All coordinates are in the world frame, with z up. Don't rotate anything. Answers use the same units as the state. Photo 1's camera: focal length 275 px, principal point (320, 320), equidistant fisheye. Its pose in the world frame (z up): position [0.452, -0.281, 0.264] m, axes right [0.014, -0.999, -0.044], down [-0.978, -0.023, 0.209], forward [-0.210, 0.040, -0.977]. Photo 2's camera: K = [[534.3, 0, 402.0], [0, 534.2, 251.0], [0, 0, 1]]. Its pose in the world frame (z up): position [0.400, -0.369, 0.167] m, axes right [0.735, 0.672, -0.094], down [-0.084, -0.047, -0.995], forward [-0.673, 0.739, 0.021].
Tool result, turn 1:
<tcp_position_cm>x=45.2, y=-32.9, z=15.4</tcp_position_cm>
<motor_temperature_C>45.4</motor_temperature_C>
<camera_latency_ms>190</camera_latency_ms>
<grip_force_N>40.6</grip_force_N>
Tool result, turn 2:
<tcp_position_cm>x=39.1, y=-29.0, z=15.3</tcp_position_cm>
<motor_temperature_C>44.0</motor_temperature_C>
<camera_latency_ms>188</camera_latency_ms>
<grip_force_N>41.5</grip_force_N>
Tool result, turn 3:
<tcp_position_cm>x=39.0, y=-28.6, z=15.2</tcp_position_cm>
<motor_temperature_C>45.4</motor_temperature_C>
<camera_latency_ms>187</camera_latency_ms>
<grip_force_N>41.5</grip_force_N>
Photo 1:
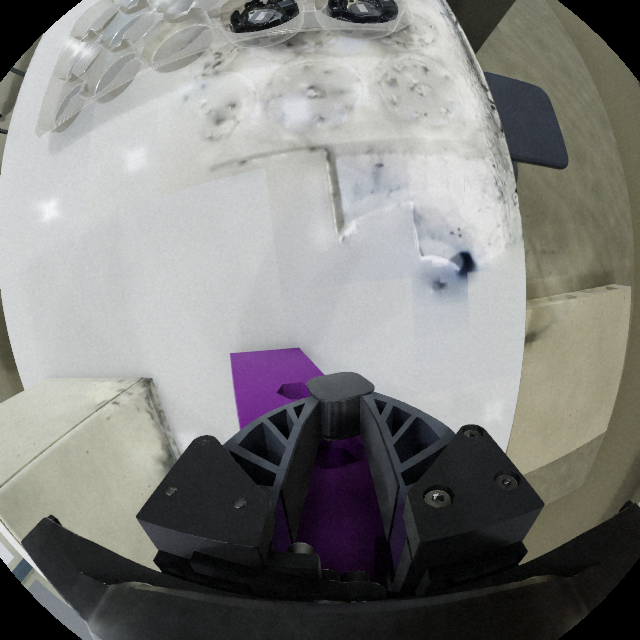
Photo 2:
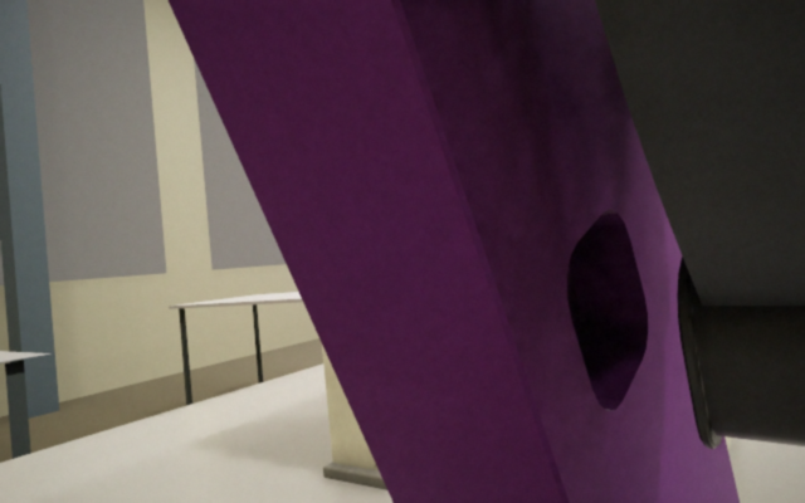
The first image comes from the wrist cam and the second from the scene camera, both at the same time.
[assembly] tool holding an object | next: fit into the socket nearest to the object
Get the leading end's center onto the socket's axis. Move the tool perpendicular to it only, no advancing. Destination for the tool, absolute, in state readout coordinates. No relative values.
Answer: x=39.0, y=-28.3, z=15.5
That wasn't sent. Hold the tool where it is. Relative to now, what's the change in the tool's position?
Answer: x=0.0, y=0.0, z=0.0
